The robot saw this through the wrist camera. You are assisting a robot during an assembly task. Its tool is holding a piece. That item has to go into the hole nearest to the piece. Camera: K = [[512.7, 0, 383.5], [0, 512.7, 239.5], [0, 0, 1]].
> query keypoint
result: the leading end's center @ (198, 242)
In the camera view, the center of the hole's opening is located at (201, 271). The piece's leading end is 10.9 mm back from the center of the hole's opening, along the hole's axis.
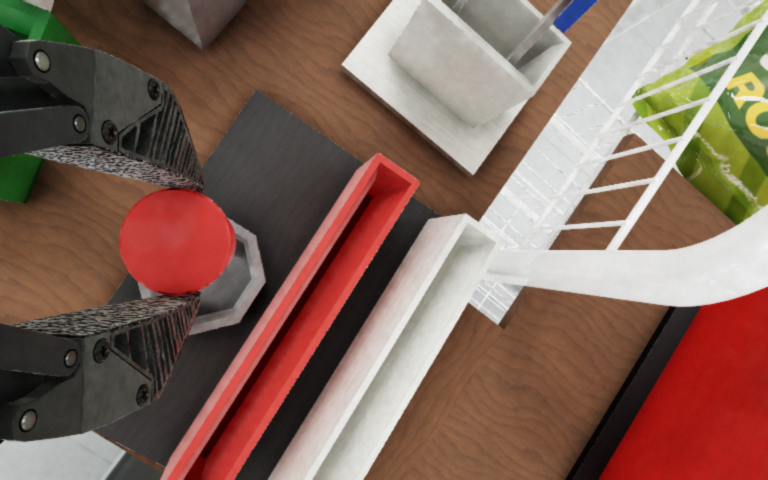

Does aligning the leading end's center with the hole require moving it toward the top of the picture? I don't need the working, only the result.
No
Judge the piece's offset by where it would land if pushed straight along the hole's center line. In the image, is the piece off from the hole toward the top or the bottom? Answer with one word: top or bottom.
top
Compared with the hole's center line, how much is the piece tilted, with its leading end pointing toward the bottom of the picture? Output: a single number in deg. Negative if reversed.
0.2
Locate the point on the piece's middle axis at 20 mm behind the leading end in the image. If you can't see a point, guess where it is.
(185, 241)
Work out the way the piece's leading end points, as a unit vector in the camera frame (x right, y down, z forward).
[-0.10, 0.01, 0.99]
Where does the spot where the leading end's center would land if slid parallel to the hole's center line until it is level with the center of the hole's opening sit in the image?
(201, 242)
